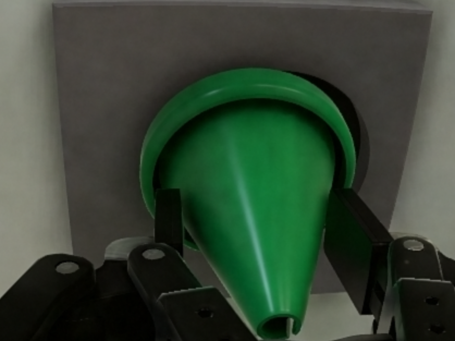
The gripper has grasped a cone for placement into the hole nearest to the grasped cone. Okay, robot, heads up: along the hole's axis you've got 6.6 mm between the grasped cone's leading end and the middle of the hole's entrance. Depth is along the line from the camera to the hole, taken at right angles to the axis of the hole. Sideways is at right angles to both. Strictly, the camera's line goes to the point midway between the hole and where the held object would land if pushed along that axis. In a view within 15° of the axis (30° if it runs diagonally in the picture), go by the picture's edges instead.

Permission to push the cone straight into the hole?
Not yet. Tilt the cone's rear end 2.7° right and 5.3° closer to the camera, pivoting on its leading end. Shift the cone 8.1 mm right and 9.0 mm farther from the camera. Then push it straight in.
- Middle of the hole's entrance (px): (273, 167)
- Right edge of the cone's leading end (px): (347, 132)
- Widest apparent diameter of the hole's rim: 203 px
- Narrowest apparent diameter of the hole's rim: 172 px
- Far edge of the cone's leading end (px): (271, 235)
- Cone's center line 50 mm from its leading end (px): (268, 273)
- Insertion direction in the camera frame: [-0.01, -0.46, 0.89]
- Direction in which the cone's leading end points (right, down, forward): [0.00, -0.55, 0.84]
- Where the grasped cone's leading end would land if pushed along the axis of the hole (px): (243, 153)
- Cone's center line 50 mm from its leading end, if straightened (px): (273, 259)
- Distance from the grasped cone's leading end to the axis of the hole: 12.1 mm
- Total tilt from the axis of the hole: 5.9°
